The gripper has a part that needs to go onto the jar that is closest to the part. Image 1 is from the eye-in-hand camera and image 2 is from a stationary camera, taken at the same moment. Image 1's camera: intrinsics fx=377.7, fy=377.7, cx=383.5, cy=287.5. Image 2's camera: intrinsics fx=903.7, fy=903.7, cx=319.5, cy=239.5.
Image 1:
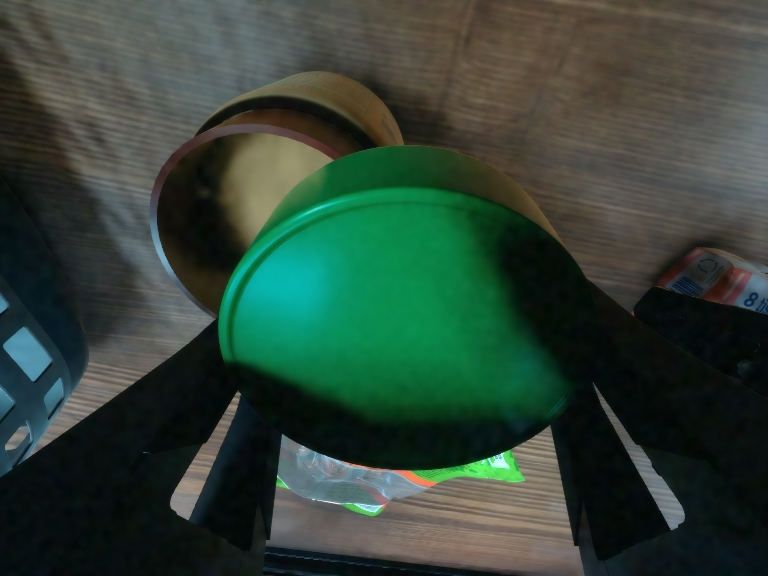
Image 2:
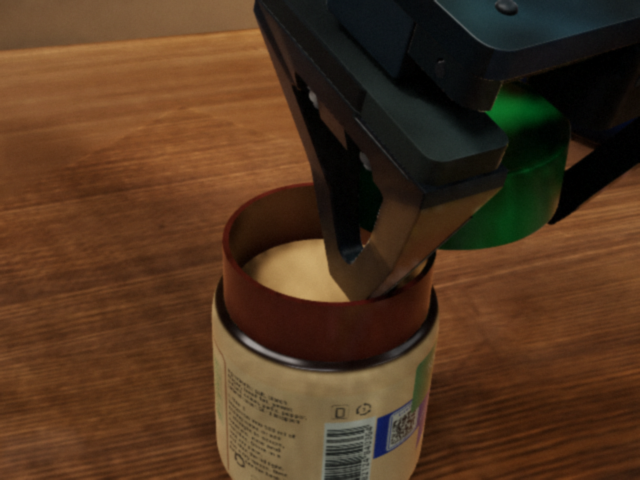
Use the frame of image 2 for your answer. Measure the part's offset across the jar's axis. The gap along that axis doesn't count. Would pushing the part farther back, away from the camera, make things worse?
Yes
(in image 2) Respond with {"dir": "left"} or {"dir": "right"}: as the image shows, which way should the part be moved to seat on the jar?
{"dir": "left"}
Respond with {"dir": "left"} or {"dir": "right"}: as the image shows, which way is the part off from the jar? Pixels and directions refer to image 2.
{"dir": "right"}
